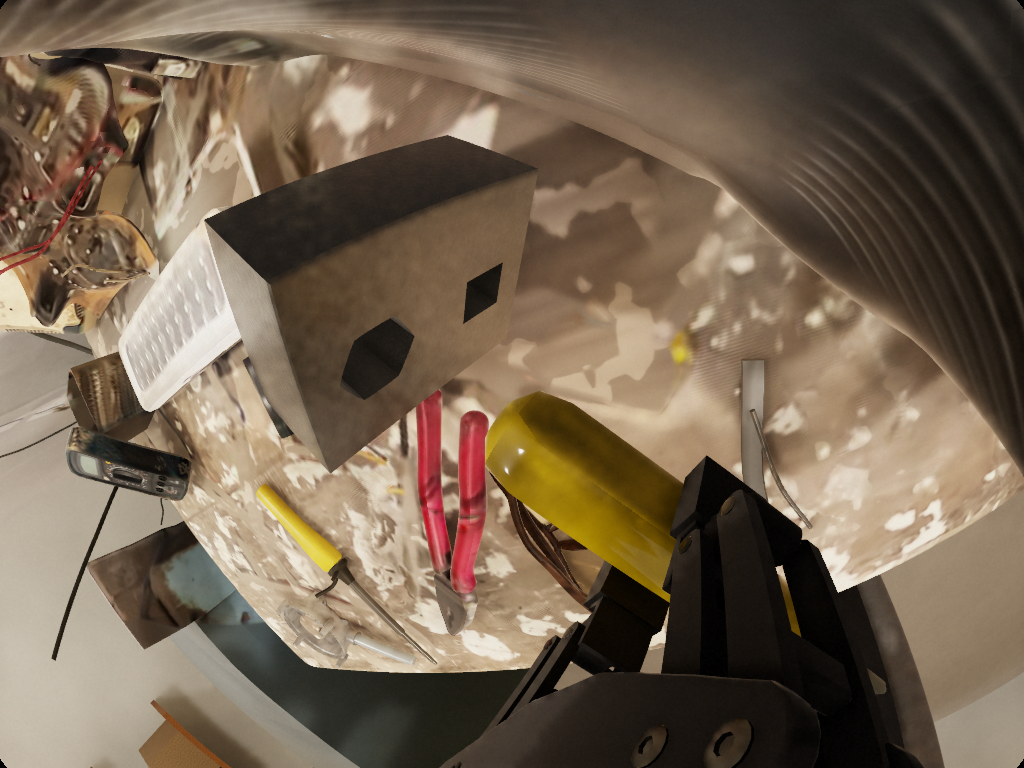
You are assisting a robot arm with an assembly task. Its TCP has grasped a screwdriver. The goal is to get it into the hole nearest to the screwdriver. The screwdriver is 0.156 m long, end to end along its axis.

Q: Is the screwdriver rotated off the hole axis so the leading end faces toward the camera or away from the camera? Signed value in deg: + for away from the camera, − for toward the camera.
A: -8
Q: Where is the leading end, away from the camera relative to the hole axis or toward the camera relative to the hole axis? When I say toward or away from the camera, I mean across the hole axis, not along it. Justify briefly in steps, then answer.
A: Leading end at [500, 419], hole at [378, 359]
Gap along the axis ≈ 41.5 mm
Pushed straight in, it lands at [383, 330]
Its miss has a component of 13.8 px toward the camera
Scale that way ≈ 2.08 px/mm
Offset = 13.8 / 2.08 = 6.6 mm
Final answer: Toward
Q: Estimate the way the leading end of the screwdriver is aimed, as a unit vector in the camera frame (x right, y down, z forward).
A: [-0.80, -0.57, 0.18]
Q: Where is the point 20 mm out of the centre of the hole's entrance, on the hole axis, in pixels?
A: [426, 399]
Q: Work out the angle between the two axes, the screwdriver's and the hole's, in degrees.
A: 8 deg
